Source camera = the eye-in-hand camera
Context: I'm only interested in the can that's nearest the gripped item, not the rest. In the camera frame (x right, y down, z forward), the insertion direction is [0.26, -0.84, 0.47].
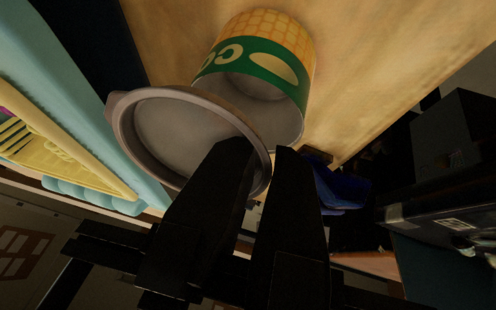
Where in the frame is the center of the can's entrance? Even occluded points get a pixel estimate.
(244, 119)
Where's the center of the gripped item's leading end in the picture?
(200, 145)
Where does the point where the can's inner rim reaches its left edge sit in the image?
(189, 96)
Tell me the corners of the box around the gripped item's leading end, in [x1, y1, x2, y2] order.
[135, 84, 265, 183]
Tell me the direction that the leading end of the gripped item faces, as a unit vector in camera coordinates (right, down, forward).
[0.23, -0.75, 0.62]
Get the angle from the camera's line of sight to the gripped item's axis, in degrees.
54
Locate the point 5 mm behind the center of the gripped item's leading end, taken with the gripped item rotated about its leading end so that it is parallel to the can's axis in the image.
(196, 155)
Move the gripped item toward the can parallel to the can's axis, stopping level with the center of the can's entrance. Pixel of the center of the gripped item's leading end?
(223, 94)
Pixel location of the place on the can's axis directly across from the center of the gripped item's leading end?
(227, 167)
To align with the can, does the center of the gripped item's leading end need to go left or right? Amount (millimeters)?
14.8 mm right
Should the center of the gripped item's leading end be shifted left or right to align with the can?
right
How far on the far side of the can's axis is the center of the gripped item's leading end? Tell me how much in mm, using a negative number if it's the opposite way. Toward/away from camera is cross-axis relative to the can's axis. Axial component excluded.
-11.8
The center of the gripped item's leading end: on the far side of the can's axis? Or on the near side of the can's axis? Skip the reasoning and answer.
near side
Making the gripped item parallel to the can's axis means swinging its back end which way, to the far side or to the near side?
far side
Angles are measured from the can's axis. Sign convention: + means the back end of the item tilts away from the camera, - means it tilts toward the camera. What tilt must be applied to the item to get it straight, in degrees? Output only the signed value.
+10
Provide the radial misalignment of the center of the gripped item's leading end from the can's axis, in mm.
18.9
